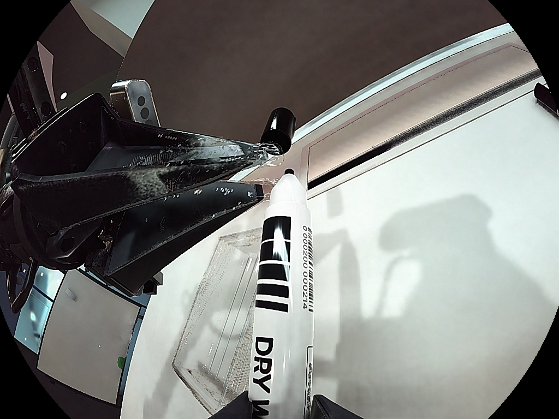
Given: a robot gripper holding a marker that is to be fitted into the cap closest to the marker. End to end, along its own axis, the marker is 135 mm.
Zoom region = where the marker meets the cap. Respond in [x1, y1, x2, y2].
[220, 100, 370, 250]
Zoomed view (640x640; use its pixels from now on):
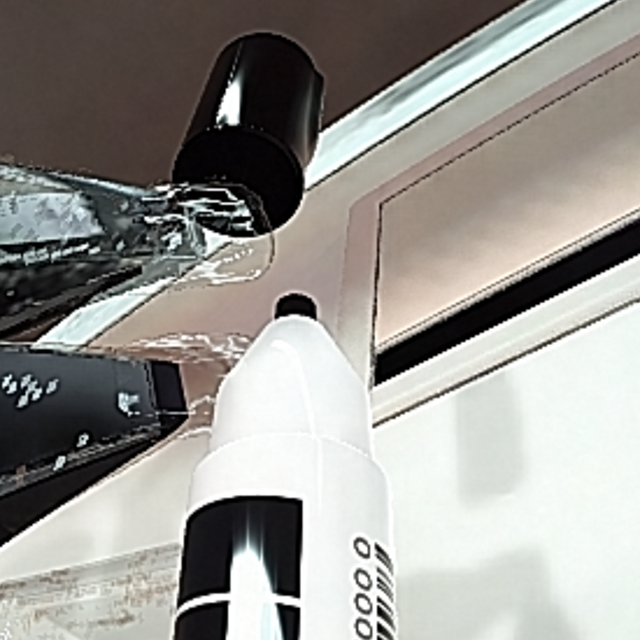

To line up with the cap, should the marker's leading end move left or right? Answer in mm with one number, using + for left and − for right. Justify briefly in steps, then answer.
Leading end at (296, 295), cap at (237, 183)
Gap along the axis ≈ 20.0 mm
Pushed straight in, it lands at (308, 190)
Its miss has a component of 71.2 px right
Scale that way ≈ 8.86 px/mm
Offset = 71.2 / 8.86 = 8.0 mm
=> 8.0

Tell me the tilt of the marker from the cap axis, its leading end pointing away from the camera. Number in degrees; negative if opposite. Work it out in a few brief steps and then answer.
If it were straight, the marker would be seen about 37° from end-on
It's seen about 42° from end-on
Its rear end leans 42 - 37 = 5° away from the camera, so its leading end points towards the camera
=> -5
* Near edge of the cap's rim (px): (246, 131)
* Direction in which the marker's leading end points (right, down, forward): [0.05, -0.80, 0.60]
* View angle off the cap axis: 30 degrees
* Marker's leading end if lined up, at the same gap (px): (211, 286)
